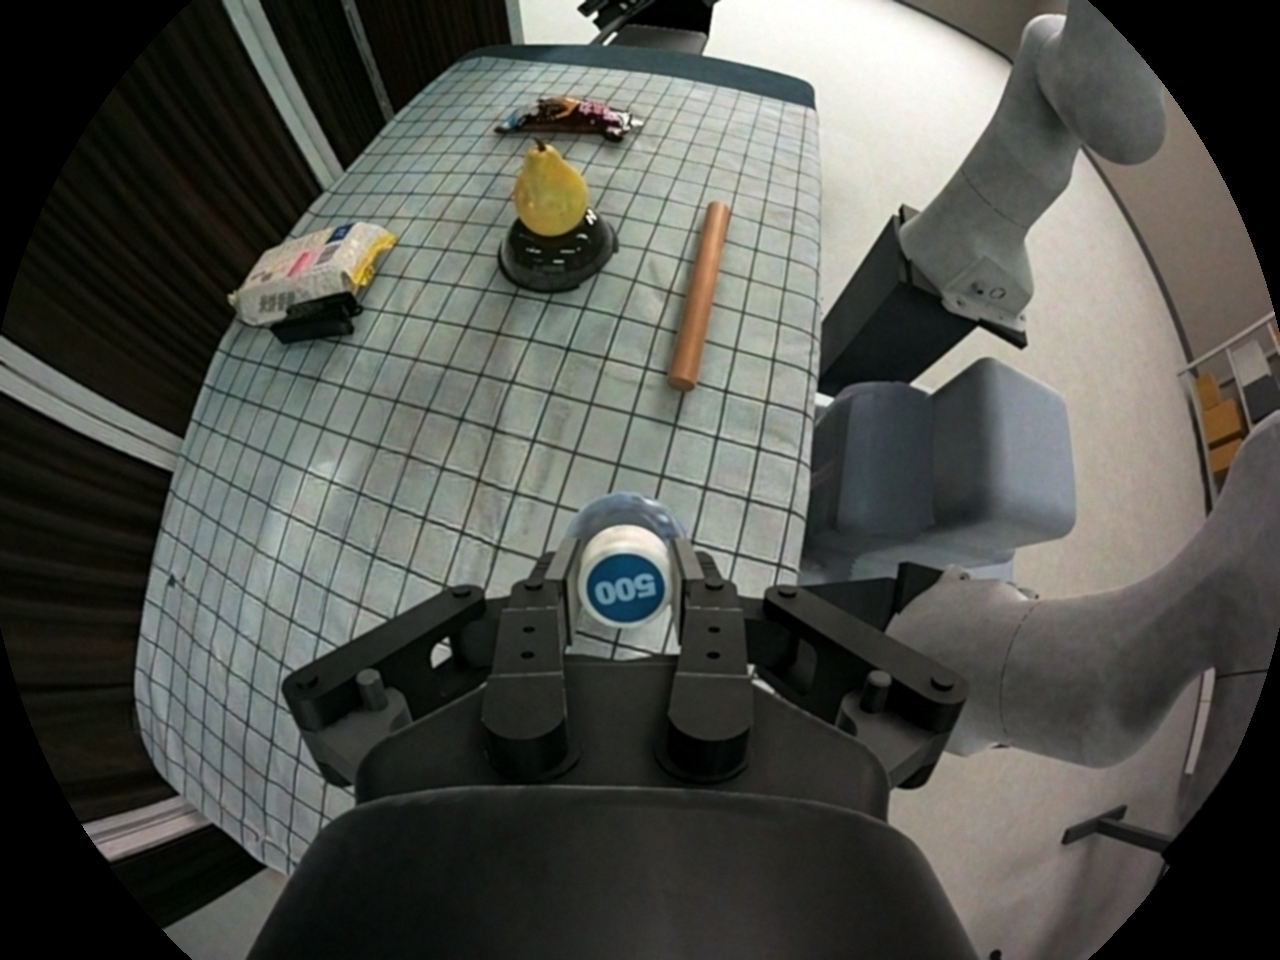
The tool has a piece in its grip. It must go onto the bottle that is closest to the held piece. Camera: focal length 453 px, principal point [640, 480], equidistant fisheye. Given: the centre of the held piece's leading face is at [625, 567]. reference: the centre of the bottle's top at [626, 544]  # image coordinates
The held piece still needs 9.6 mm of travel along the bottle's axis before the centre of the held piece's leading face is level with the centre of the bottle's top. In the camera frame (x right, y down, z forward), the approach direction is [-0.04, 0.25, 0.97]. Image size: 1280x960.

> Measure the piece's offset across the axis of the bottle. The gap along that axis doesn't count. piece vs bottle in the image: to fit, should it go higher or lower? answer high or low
high

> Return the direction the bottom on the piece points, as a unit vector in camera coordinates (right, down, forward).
[-0.02, -0.22, 0.98]

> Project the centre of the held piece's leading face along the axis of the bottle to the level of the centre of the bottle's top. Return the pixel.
[625, 569]

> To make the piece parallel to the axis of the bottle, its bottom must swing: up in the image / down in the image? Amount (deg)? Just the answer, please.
Down, 27°

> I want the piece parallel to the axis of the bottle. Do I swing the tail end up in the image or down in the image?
Up

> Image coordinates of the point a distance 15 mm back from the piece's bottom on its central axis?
[625, 586]
